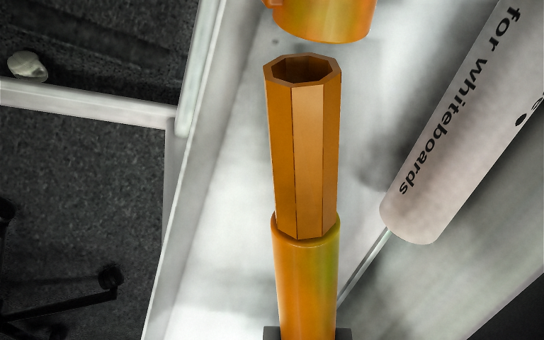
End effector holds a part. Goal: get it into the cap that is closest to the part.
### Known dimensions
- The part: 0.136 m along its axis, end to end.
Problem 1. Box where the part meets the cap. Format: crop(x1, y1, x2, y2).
crop(170, 0, 490, 320)
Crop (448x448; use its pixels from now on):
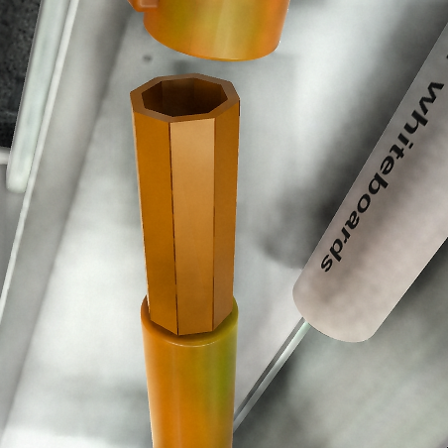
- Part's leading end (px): (183, 96)
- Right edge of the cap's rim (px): (272, 42)
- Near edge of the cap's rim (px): (206, 57)
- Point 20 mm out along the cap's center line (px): (183, 169)
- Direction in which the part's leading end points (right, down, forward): [-0.06, -0.78, -0.62]
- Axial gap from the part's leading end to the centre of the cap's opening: 7.2 mm
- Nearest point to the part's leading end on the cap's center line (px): (199, 86)
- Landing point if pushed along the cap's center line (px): (193, 39)
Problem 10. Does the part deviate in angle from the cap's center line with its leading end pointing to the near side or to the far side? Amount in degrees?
1° to the far side
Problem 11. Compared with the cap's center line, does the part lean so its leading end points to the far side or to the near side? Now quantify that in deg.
1° to the far side
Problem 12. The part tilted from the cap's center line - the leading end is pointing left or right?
Left
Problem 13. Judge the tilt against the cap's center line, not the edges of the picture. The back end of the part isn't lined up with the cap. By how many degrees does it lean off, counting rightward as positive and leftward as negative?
+11°
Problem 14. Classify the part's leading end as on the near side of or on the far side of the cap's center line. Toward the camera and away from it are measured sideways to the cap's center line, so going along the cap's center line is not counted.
Near side
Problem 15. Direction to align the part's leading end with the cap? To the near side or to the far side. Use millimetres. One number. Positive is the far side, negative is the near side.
+3.3
